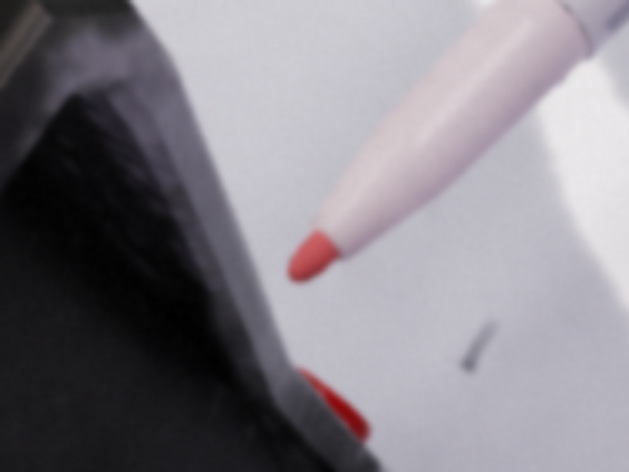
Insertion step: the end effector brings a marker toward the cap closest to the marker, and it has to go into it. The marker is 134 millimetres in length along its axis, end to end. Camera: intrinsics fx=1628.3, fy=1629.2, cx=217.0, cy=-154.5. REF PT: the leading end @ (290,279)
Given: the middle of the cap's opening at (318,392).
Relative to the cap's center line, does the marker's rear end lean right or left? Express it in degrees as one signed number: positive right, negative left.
10
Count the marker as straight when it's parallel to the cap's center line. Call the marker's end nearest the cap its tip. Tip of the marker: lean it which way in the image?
Right
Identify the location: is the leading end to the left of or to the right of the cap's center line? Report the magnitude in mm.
left, 7.0 mm
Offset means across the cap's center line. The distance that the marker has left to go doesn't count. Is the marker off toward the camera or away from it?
toward
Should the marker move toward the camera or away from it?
away
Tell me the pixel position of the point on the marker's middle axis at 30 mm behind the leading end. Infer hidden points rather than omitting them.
(526,41)
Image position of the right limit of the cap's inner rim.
(363,426)
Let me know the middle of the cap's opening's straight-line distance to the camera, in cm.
14.1 cm
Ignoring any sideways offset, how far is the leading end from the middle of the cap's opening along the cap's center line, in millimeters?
5.3 mm
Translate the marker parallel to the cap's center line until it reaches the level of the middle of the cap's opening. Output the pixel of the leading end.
(253,333)
